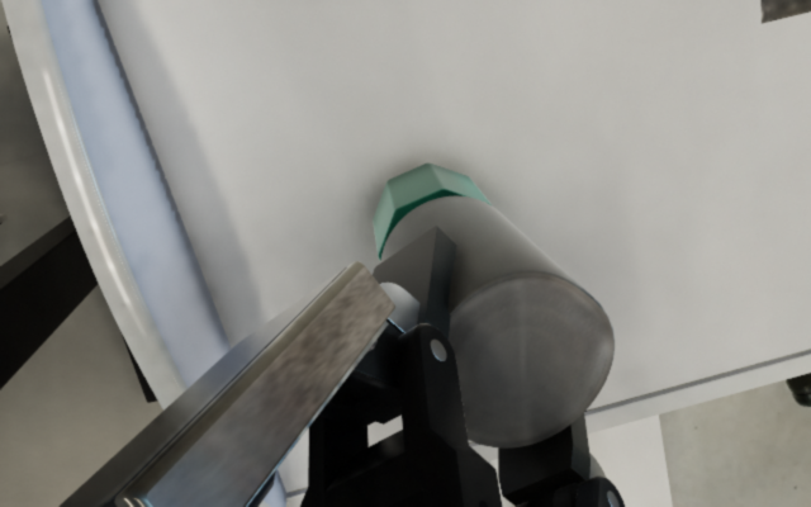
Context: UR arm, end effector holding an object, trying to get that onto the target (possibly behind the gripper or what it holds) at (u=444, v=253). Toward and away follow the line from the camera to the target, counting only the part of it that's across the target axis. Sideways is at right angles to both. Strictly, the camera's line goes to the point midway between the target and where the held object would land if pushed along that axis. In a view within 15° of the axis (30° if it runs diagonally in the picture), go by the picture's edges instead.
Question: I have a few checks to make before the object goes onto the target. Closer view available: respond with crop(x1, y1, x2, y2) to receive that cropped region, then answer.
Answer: crop(330, 130, 580, 380)
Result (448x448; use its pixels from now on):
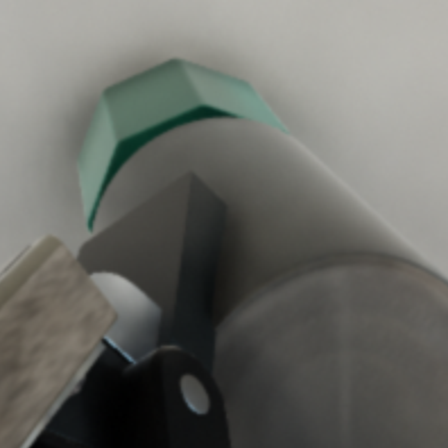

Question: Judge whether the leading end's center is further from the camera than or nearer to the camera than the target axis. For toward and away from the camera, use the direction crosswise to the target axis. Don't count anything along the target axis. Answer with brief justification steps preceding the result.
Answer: Leading end at (215, 238), target at (206, 220)
Gap along the axis ≈ 2.8 mm
Pushed straight on, it lands at (212, 233)
Its miss has a component of 14.3 px further from the camera
Scale that way ≈ 5.52 px/mm
Offset = 14.3 / 5.52 = 2.6 mm
Answer: Further

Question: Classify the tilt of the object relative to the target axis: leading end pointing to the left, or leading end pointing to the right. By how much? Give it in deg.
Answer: 5° left

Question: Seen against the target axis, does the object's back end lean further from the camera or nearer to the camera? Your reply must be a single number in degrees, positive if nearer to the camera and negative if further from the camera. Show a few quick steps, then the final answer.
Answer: If it were straight, the object would be seen about 21° from end-on
It's seen about 26° from end-on
Its back end leans 26 - 21 = 5° further from the camera, so its leading end points nearer to the camera
Answer: -5

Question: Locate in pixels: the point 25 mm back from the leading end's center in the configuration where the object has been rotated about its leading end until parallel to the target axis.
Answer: (239, 295)

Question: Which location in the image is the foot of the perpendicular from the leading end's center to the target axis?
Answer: (208, 226)
